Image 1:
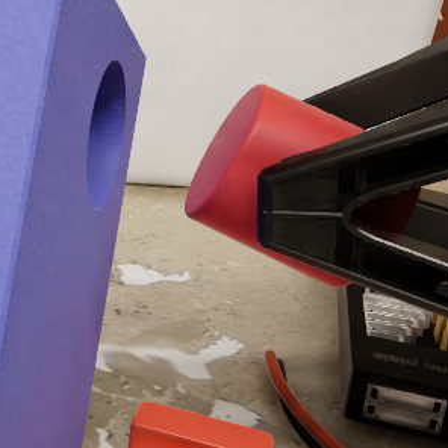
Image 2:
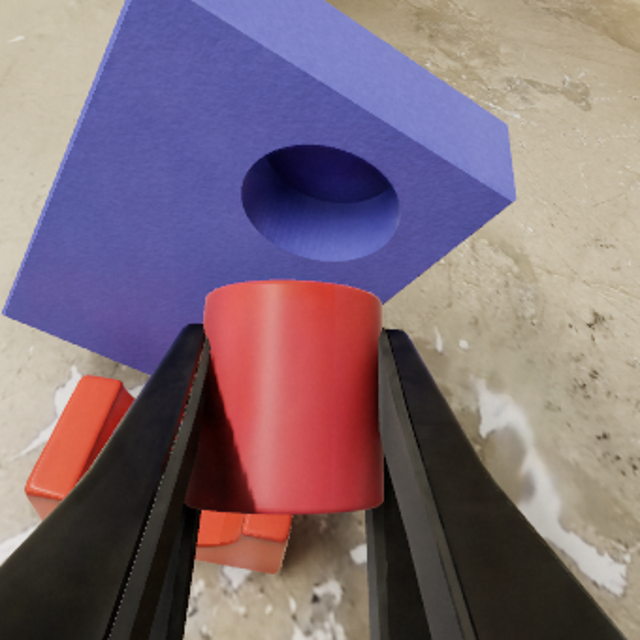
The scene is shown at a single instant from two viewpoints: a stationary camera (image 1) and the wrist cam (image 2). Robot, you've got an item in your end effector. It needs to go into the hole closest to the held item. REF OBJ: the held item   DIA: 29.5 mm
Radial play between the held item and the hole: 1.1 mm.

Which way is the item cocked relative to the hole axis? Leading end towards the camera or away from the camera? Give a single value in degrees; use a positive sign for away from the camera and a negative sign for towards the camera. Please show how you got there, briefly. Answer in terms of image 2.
If it were straight, the item would be seen about 54° from end-on
It's seen about 78° from end-on
Its rear end leans 78 - 54 = 24° away from the camera, so its leading end points towards the camera
=> -24
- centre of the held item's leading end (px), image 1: (220, 149)
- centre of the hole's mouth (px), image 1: (107, 135)
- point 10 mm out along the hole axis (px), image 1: (156, 141)
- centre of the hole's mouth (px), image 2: (320, 208)
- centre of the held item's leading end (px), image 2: (295, 300)
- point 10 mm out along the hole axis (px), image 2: (311, 245)
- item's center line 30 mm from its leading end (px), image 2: (285, 500)
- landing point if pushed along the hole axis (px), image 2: (317, 208)
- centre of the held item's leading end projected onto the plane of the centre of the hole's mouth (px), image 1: (107, 137)
